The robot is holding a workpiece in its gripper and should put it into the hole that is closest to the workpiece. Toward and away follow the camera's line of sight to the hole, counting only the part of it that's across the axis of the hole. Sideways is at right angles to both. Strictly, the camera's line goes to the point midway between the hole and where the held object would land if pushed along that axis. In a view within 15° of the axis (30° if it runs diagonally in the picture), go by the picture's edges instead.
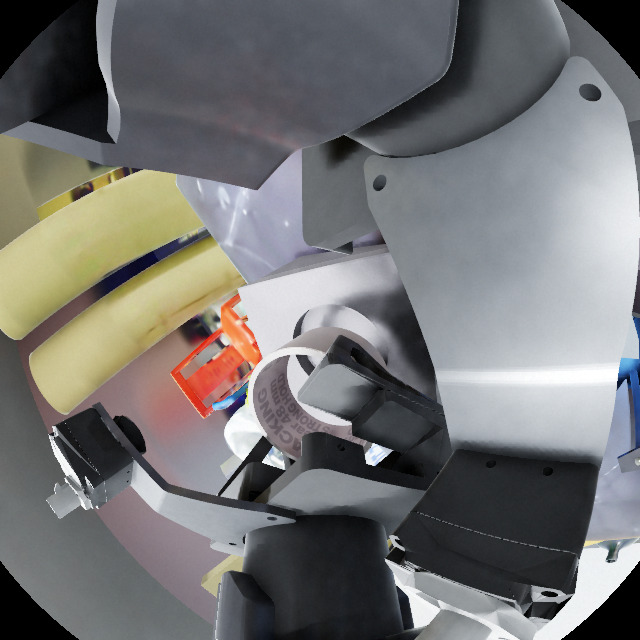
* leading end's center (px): (333, 382)
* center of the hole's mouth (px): (337, 353)
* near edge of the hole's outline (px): (364, 316)
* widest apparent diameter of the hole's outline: 102 px
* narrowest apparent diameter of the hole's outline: 82 px
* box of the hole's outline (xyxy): [292, 304, 387, 394]
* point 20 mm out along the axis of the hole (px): (327, 365)
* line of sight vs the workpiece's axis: 31.5°
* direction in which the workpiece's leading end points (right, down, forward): [0.36, -0.21, 0.91]
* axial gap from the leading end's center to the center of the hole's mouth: 31.1 mm
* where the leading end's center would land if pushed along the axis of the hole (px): (348, 361)
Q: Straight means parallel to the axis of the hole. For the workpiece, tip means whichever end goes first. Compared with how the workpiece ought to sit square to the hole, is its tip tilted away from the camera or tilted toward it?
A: Away from the camera
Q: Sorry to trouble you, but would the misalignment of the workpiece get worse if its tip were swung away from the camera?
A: Yes
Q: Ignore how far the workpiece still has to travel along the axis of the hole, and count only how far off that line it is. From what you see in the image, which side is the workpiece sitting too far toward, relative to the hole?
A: The right
